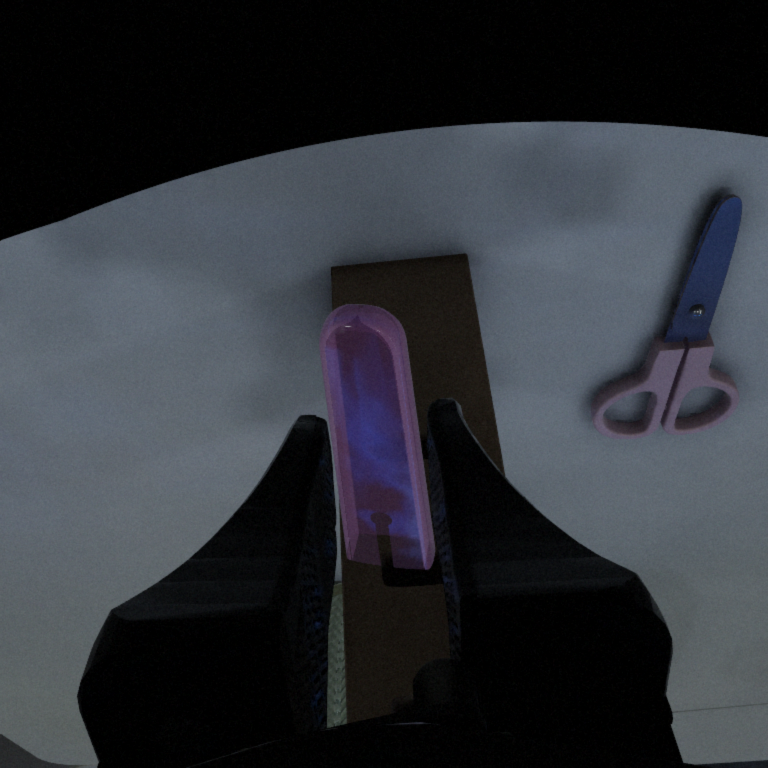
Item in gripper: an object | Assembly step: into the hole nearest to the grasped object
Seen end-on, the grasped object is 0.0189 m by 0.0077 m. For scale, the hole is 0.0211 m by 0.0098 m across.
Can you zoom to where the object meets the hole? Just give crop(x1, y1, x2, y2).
crop(180, 338, 610, 768)
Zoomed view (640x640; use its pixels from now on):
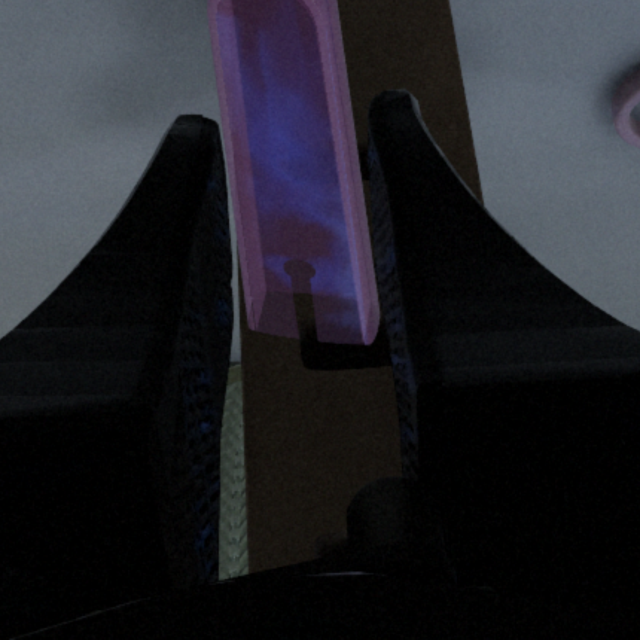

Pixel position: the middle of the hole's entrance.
(367, 338)

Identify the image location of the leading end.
(313, 317)

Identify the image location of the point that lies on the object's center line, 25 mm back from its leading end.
(299, 211)

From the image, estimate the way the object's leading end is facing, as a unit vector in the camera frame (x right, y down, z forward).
[0.08, 0.69, 0.72]

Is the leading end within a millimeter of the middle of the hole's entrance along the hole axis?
no

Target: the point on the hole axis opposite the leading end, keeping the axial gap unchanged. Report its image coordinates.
(363, 290)

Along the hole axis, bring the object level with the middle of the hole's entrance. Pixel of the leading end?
(321, 364)

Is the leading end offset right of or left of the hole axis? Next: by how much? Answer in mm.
8 mm left

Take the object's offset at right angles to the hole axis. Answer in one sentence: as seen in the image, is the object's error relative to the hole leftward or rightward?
Its error is leftward.

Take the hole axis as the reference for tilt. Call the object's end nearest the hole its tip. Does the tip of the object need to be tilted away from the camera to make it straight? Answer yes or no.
yes

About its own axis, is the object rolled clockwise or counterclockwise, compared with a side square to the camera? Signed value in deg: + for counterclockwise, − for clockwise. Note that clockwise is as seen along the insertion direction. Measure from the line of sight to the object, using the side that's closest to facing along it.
-17.1

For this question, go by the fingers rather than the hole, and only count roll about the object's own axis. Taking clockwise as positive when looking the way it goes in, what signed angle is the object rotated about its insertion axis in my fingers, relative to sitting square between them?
13.2°

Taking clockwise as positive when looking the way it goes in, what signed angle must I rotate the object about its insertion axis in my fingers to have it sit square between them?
-13.2°

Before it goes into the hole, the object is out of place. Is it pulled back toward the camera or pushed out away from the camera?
Pulled back

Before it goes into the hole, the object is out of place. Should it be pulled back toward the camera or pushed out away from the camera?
Pushed out

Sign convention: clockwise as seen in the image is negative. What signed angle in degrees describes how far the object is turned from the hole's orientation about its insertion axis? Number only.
-14.1

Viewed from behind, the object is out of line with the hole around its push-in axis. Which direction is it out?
Clockwise

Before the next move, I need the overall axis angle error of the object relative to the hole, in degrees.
6.1
